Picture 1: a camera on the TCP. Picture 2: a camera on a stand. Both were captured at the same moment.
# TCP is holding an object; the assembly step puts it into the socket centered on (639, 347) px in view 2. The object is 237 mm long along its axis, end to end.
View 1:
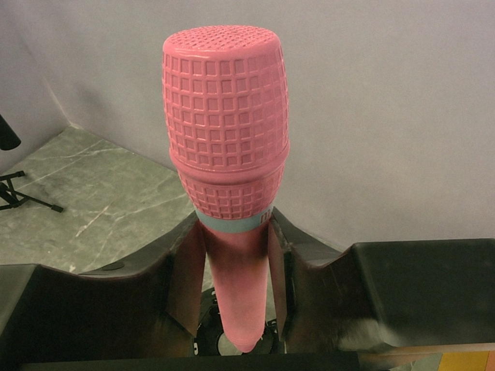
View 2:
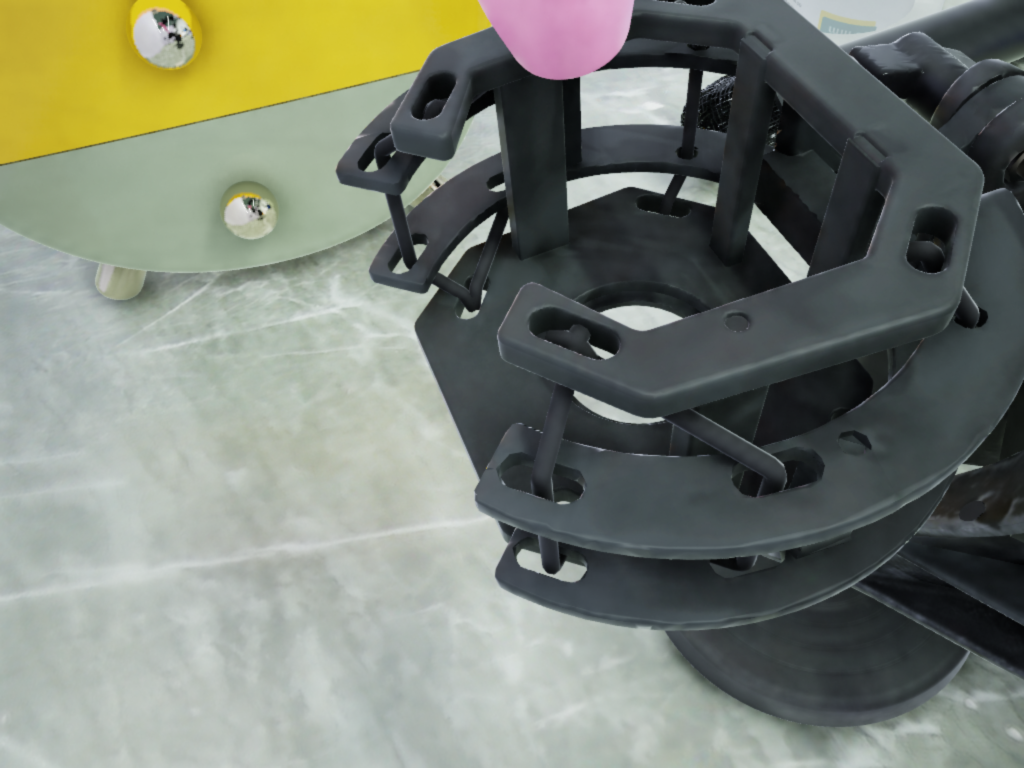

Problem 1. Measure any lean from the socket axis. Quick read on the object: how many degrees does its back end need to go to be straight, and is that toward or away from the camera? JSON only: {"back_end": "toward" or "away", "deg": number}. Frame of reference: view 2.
{"back_end": "away", "deg": 11.2}
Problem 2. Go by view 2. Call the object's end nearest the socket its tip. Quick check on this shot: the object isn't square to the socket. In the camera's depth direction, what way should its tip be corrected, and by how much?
Toward the camera, 11.2°
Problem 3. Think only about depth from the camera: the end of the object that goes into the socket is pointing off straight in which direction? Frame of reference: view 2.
Away from the camera
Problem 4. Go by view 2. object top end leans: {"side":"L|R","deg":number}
{"side":"L","deg":6.6}
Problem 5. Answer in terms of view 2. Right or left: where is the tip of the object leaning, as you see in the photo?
right
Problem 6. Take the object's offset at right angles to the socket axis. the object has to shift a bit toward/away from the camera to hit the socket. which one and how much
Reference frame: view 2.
toward, 13.0 mm
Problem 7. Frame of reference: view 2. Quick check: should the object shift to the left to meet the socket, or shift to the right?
It should shift to the right.
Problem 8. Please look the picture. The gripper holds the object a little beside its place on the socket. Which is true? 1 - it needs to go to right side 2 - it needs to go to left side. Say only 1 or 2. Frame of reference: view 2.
1
